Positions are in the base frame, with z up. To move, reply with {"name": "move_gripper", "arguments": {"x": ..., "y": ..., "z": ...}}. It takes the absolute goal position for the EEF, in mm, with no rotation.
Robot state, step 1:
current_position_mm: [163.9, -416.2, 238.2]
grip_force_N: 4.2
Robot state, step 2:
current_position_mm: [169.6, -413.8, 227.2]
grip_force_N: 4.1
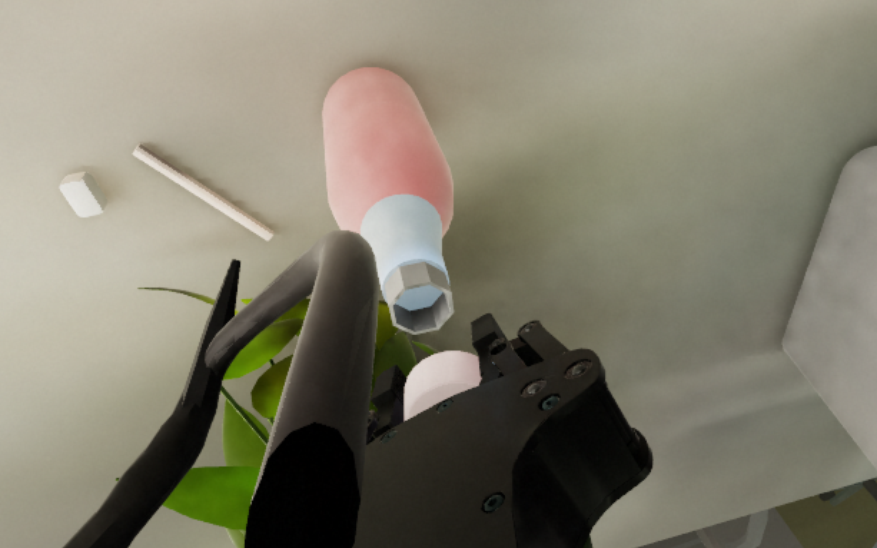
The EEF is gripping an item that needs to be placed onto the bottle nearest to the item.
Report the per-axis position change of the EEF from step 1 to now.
[5.7, 2.4, -11.0]

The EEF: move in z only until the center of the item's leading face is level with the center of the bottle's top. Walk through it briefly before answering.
Now at [169.6, -413.8, 227.2]
Move by [0.0, 0.0, -37.3]
x: 169.6 + 0.0 = 169.6
y: -413.8 + 0.0 = -413.8
z: 227.2 - 37.3 = 189.9
=> {"name": "move_gripper", "arguments": {"x": 169.6, "y": -413.8, "z": 189.9}}
